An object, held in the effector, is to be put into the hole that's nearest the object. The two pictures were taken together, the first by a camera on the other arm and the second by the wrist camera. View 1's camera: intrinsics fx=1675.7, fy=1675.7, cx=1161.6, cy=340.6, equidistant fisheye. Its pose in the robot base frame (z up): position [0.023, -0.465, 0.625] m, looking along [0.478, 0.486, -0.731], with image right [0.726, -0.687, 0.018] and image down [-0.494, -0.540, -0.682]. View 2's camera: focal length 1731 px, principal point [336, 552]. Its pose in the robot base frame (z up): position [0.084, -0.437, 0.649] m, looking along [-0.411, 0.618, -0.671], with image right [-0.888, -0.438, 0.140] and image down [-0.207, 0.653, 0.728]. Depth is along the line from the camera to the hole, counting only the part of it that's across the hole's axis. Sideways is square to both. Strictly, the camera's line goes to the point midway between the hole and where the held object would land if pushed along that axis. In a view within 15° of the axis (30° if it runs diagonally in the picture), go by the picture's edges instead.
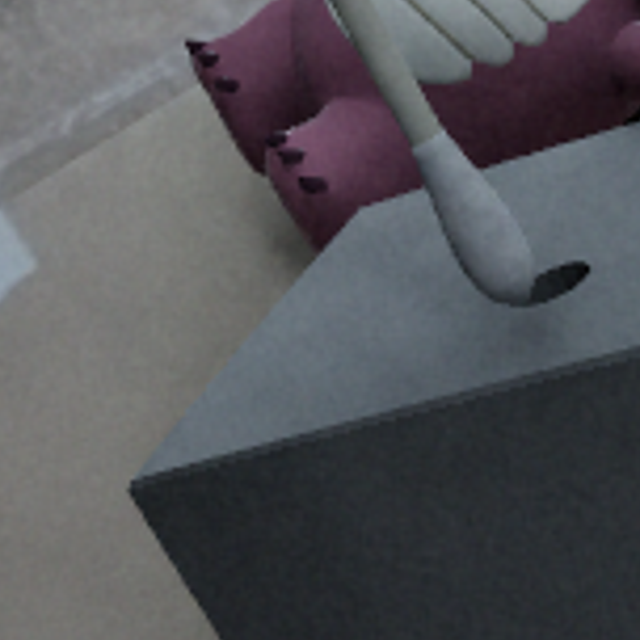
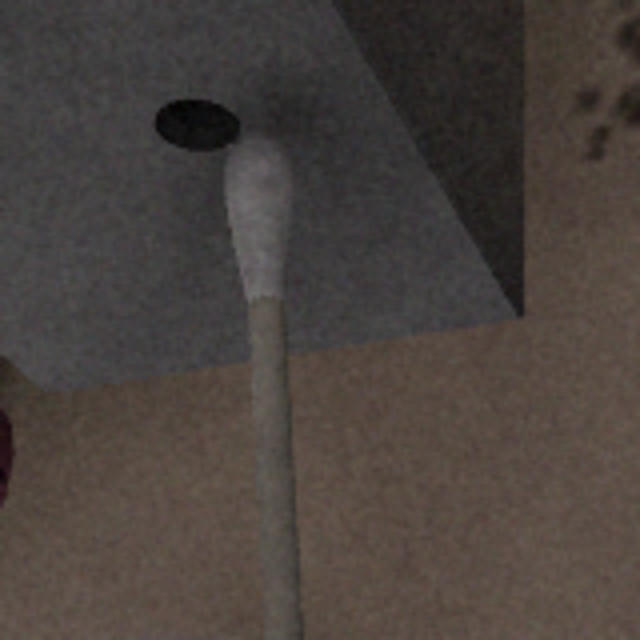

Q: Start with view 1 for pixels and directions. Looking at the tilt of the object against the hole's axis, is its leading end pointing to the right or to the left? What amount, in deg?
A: 5° right
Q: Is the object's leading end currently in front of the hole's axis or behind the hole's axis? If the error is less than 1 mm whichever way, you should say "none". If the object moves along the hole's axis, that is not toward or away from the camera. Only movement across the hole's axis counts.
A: In front
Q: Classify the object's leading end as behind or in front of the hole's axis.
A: In front
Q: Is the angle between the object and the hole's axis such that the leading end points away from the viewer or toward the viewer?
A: Away
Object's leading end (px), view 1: [522, 301]
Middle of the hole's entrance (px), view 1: [552, 283]
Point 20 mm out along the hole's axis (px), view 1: [443, 35]
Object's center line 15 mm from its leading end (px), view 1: [418, 124]
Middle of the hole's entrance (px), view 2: [197, 125]
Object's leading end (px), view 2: [257, 129]
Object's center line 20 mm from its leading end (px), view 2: [271, 384]
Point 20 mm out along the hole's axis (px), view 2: [175, 373]
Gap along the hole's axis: 1.2 mm
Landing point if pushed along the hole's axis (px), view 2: [258, 115]
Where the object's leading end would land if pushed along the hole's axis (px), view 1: [529, 316]
